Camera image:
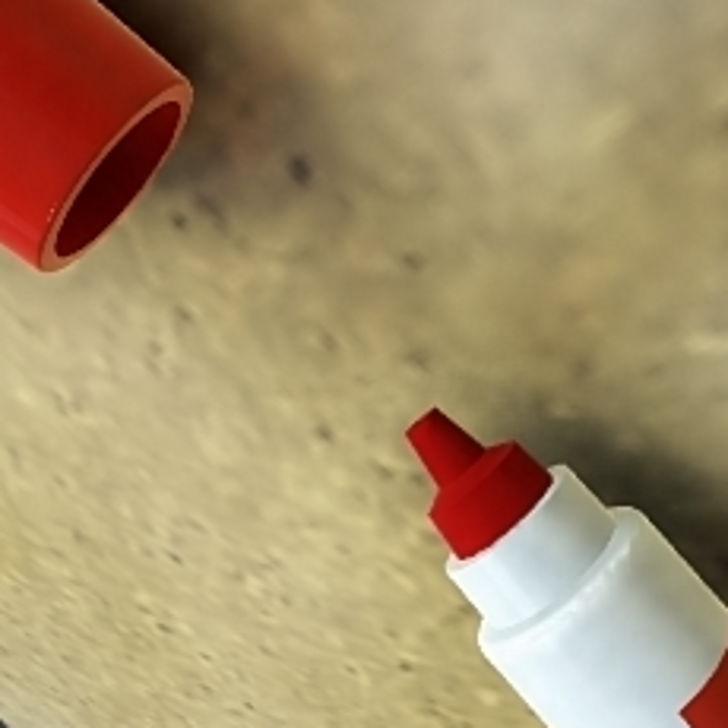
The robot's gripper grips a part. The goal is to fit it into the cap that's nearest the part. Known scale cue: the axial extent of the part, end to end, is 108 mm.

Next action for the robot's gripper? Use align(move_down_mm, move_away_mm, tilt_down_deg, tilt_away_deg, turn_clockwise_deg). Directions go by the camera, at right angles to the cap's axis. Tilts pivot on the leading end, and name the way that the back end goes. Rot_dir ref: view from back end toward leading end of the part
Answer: align(-0.4, -3.0, -11, 7, 0)

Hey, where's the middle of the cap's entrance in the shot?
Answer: [119, 180]

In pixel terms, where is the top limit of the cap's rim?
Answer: [179, 103]

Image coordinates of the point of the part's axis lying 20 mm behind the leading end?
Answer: [589, 612]

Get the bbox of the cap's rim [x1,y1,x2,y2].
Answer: [54, 100, 180, 257]

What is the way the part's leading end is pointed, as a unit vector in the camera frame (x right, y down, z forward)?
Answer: [-0.66, -0.75, -0.05]

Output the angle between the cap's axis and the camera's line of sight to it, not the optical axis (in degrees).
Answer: 77 degrees

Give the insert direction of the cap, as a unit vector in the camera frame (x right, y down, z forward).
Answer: [-0.78, -0.61, -0.17]

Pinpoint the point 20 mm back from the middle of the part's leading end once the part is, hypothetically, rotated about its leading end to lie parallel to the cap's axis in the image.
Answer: [612, 570]

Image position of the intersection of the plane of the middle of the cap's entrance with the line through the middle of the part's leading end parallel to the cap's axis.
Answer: [124, 191]
